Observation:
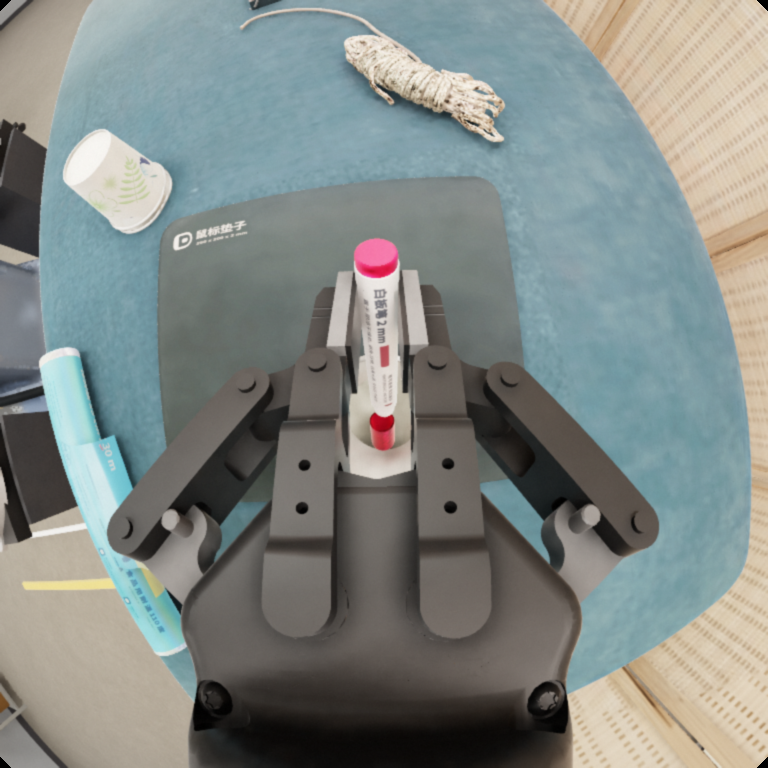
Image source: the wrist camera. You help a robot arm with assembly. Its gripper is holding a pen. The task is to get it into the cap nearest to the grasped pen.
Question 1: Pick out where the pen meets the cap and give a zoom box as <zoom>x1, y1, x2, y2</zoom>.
<zoom>340, 340, 440, 440</zoom>
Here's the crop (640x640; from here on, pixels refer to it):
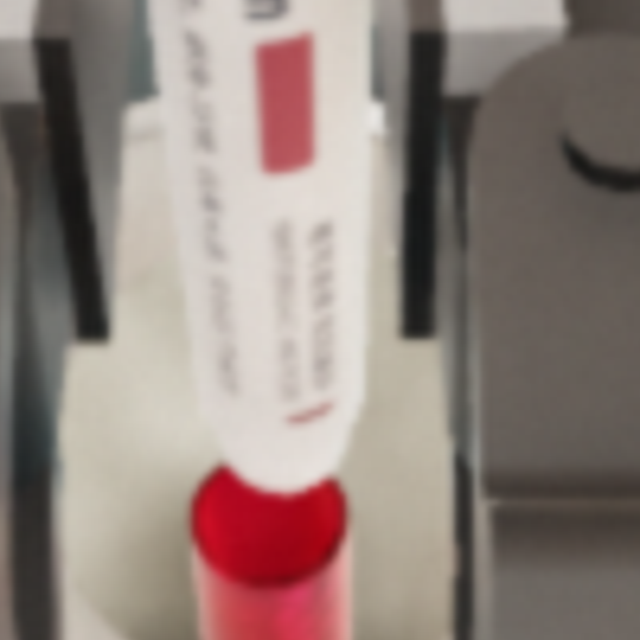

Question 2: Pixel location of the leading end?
(286, 481)

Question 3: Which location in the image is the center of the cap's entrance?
(268, 516)

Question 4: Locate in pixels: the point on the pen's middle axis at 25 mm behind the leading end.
(281, 380)

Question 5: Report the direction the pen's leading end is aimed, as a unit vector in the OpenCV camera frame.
[0.02, 0.43, 0.90]

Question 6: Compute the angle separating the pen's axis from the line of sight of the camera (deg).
21

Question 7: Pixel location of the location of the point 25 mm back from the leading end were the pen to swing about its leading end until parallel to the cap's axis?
(280, 348)

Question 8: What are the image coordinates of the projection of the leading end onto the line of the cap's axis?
(267, 497)

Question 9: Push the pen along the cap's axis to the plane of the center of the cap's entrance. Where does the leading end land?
(287, 500)

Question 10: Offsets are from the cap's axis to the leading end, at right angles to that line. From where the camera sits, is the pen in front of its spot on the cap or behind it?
behind

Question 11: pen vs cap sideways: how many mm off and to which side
2 mm, right

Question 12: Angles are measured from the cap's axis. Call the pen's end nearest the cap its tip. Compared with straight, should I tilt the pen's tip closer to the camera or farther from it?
Closer to the camera.

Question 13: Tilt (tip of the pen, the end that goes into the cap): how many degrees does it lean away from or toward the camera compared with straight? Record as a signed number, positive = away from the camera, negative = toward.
7°
